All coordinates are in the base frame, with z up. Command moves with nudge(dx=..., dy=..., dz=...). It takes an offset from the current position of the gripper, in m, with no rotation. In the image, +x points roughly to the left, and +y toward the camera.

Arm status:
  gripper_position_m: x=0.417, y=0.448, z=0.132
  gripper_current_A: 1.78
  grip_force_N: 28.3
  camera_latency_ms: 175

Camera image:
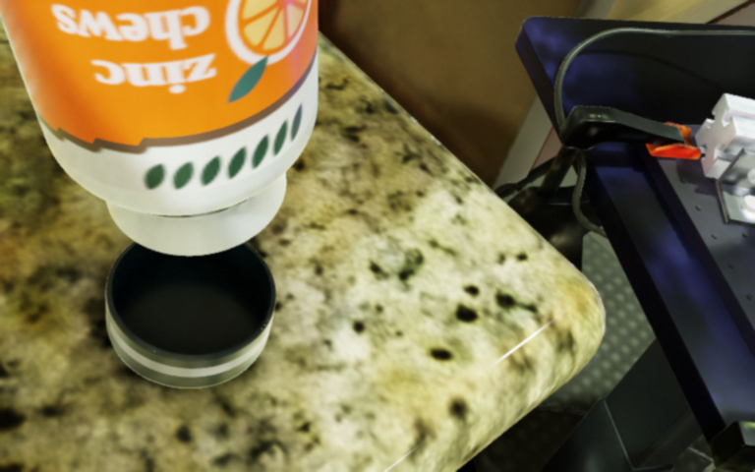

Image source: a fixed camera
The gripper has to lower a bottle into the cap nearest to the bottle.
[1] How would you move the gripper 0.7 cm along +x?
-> nudge(dx=0.007, dy=0.000, dz=0.000)

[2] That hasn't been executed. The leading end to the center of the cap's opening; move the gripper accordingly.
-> nudge(dx=-0.002, dy=0.000, dz=-0.037)
